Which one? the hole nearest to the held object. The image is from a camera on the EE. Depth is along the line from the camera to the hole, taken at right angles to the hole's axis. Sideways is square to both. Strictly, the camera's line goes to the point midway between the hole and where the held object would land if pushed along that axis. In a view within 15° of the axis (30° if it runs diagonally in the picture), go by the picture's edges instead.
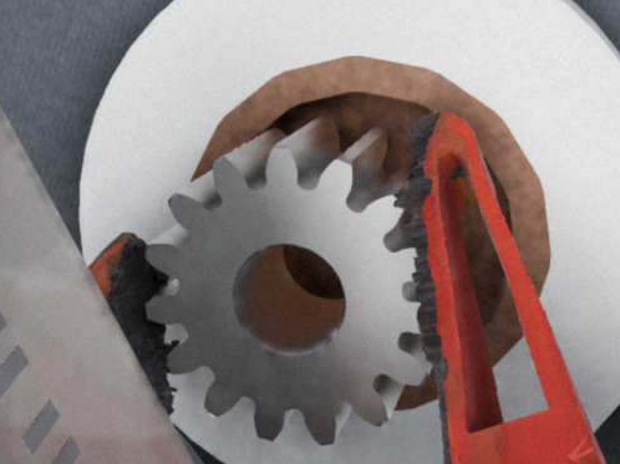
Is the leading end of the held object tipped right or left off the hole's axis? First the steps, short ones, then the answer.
Leading end at (330, 251)
20 mm back along its center line: (298, 289)
If it were straight, that would be at (303, 294)
The difference has a component of 6.9 px left
At about 7.21 px/mm, that's 6.9 / 7.21 = 1.0 mm
Its tail end leans asin(1.0 / 20) = 3° that way, so its leading end points right
So: right
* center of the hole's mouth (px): (362, 240)
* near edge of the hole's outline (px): (440, 114)
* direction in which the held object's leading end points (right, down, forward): [0.23, -0.22, 0.95]
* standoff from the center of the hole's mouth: 6.8 mm
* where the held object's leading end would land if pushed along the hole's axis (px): (338, 239)
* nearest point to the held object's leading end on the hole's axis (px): (355, 253)
